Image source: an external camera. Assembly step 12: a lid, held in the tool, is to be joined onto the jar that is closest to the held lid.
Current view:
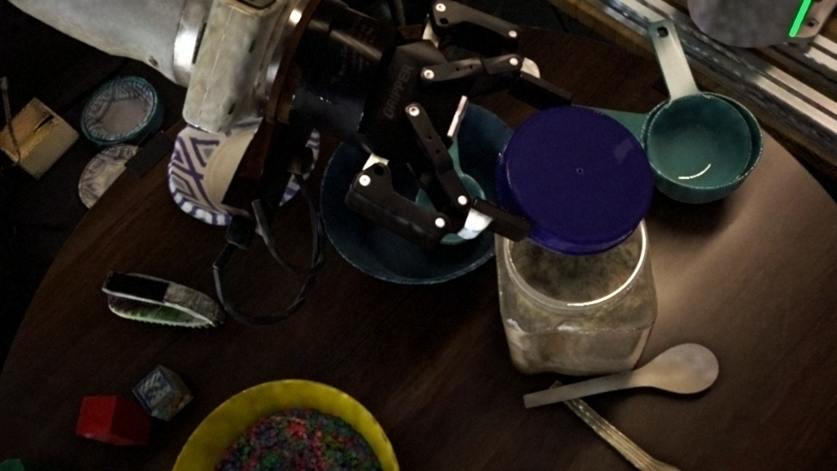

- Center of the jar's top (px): (574, 239)
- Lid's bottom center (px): (571, 183)
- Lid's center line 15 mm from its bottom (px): (579, 172)
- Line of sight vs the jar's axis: 24°
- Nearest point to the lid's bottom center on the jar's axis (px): (574, 224)
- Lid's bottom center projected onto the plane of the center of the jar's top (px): (570, 199)
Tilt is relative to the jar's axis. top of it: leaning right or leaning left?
right
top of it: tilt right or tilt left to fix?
left
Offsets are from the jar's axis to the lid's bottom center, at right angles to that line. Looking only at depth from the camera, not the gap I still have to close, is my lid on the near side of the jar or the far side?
It's on the far side.
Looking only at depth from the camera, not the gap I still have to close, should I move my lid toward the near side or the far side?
Toward the near side.
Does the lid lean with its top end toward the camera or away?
toward
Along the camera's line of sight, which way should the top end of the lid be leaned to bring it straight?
Away from the camera
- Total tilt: 17°
